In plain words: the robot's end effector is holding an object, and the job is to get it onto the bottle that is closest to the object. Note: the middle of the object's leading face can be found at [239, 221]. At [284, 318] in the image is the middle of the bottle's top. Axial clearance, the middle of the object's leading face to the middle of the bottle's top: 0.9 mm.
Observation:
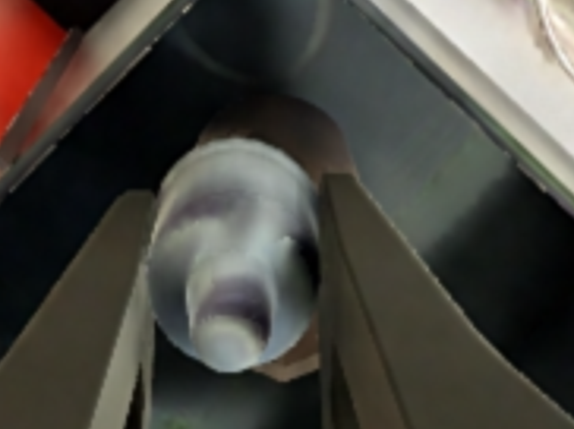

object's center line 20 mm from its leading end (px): [232, 327]
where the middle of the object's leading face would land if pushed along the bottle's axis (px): [239, 217]
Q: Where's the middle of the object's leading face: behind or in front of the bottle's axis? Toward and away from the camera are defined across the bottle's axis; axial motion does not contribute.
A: in front
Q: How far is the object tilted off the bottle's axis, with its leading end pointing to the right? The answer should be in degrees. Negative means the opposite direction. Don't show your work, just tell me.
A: 1
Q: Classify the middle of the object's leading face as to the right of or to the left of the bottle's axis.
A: left
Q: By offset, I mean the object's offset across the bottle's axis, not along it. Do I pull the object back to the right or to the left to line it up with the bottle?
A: right
